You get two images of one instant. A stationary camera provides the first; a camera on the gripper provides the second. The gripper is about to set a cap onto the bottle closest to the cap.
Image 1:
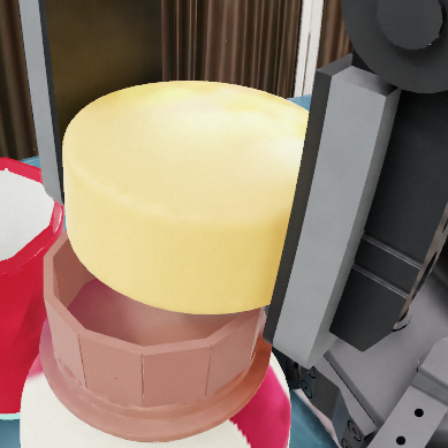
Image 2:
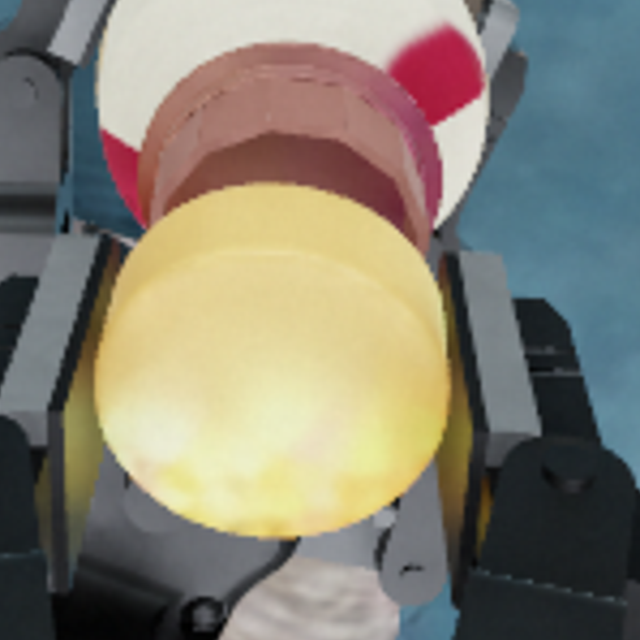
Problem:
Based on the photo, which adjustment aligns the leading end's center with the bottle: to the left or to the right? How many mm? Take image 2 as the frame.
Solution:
Right, 0.3 mm
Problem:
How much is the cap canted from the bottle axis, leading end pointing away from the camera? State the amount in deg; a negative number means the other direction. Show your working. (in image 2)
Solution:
Leading end at [280, 318]
10 mm back along its center line: [277, 370]
If it were straight, that would be at [278, 366]
The difference has a component of 3.6 px further from the camera
At about 7.59 px/mm, that's 3.6 / 7.59 = 0.5 mm
Its back end leans asin(0.5 / 10) = 3° that way, so its leading end points nearer to the camera
=> -3
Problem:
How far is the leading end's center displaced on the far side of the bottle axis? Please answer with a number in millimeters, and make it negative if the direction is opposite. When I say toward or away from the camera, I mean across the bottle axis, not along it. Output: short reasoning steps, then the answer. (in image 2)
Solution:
Image 2: leading end at [280, 318], bottle at [286, 252]
Image 1: leading end at [194, 228], bottle at [156, 262]
Let g be the gap along the axis, d the offset away from image 2's camera, and s the offset to the right in image 2
s ≈ -0.3 mm
In image 2 it looks 7.7 mm out along the axis: 0.5 g + 0.87 d = 7.7
In image 1 it looks 5.2 mm out along the axis: 0.74 g + 0.48 d + 0.47 s = 5.2
Solving: g = 2.4 mm, d = 7.5 mm
=> 7.5
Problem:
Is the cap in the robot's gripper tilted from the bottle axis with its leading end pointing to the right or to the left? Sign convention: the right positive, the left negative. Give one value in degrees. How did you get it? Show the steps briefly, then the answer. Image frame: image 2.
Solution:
Leading end at [280, 318]
10 mm back along its center line: [277, 370]
If it were straight, that would be at [278, 366]
The difference has a component of 0.5 px to the left
At about 9.0 px/mm, that's 0.5 / 9.0 = 0.1 mm
Its back end leans asin(0.1 / 10) = 1° that way, so its leading end points to the right
=> 1
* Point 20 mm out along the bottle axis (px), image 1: [157, 139]
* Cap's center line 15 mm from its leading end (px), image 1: [202, 137]
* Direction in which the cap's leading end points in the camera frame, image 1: [0.00, 0.82, 0.57]
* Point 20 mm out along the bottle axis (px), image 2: [281, 348]
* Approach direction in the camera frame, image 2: [0.00, -0.43, 0.90]
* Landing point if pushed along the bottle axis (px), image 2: [281, 307]
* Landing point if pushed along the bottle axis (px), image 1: [193, 239]
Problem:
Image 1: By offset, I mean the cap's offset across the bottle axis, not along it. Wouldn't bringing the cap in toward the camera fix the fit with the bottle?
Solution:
Yes
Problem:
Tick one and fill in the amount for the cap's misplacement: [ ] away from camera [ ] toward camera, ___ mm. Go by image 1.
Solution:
Away from camera, 5.4 mm
